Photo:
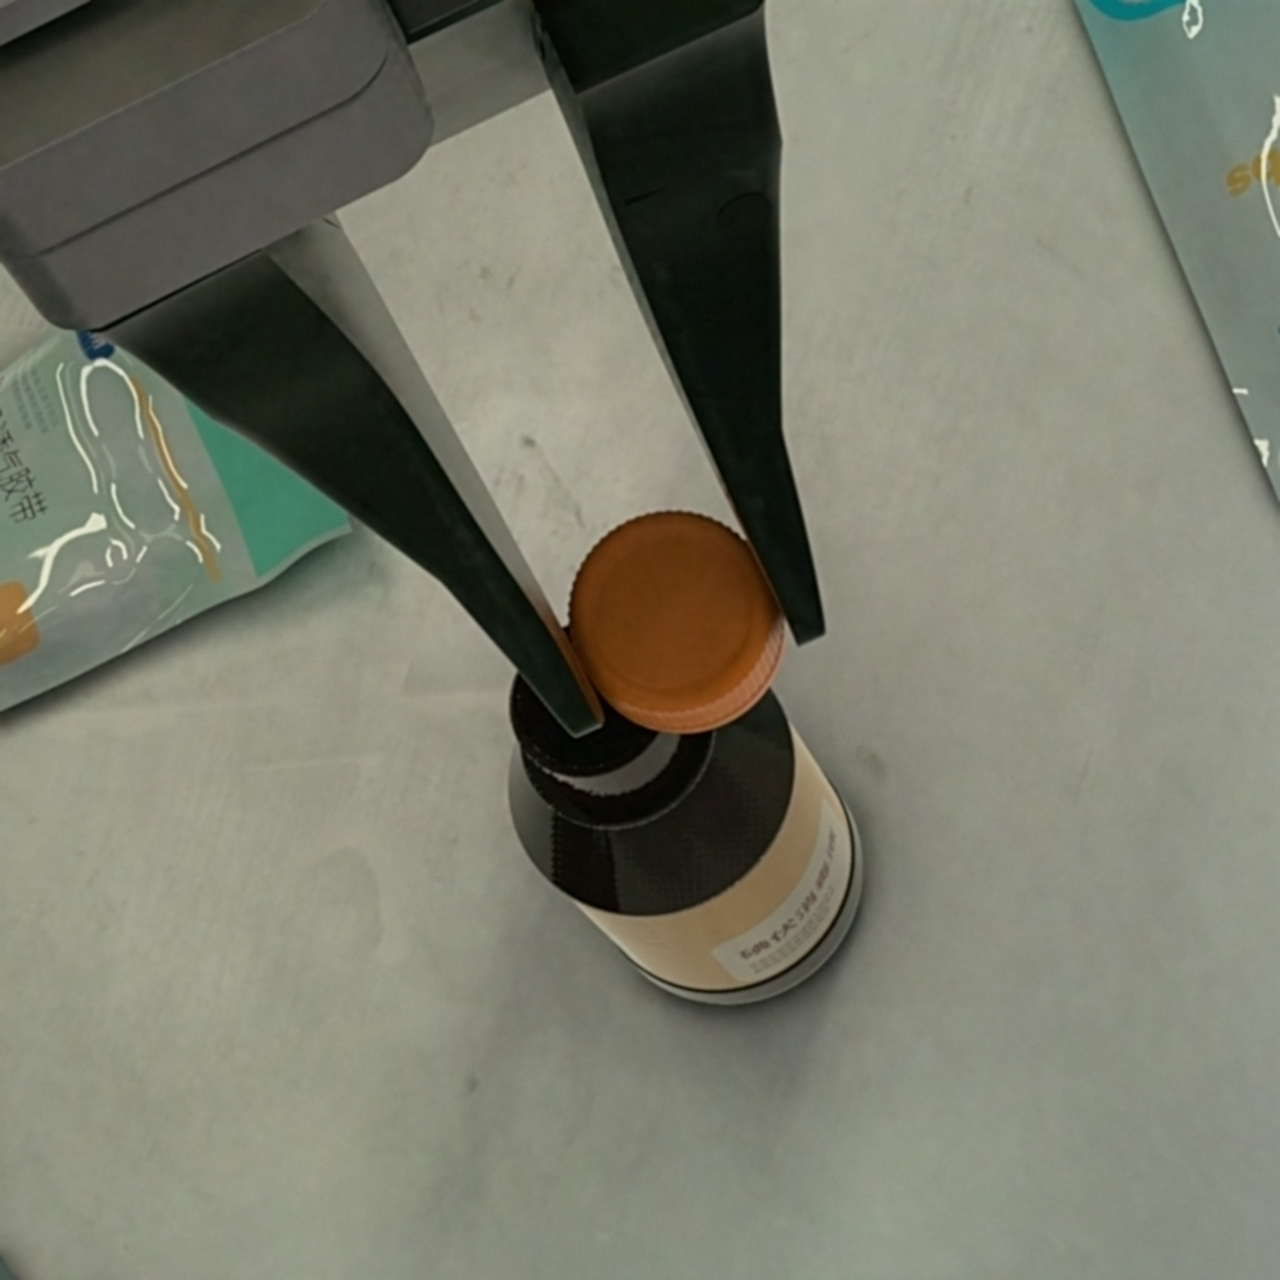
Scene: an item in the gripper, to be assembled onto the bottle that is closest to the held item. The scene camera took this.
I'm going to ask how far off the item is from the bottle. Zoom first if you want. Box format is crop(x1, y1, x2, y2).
crop(330, 350, 990, 1010)
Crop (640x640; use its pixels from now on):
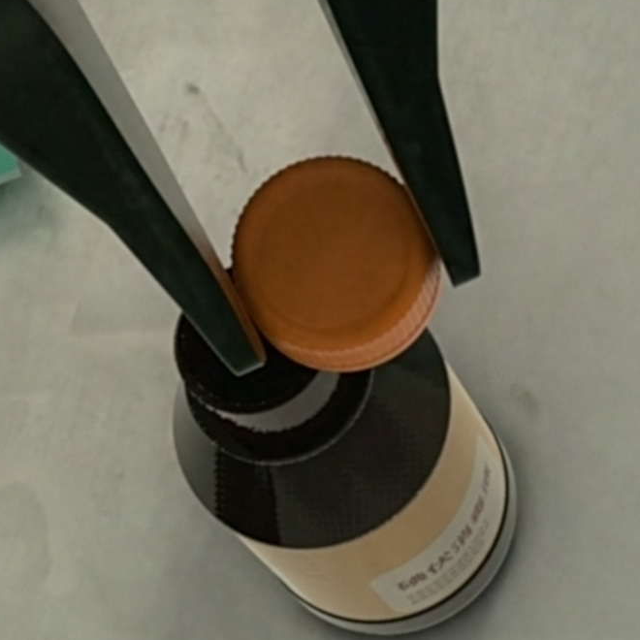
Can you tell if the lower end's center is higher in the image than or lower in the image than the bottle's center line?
higher
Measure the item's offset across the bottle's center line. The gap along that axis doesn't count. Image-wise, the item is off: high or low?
High
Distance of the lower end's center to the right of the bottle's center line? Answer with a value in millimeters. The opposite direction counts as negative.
14.6
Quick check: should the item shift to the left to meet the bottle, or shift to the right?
It should shift to the left.
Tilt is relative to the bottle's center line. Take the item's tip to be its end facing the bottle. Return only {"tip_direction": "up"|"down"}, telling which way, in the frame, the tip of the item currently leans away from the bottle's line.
{"tip_direction": "up"}
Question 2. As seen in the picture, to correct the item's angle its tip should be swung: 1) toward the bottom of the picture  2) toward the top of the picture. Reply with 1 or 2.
1
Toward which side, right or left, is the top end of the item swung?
right
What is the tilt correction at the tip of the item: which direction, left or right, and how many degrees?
Right, 6°
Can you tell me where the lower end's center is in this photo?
[342, 272]
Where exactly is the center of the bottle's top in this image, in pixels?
[250, 336]
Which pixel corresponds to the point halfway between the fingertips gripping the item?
[356, 317]
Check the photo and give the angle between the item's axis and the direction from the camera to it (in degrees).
12 degrees
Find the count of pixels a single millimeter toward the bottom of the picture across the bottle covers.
6.4
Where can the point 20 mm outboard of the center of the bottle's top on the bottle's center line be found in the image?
[213, 290]
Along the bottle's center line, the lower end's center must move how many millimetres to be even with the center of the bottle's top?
3.0 mm
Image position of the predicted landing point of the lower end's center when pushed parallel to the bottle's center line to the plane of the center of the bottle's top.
[347, 279]
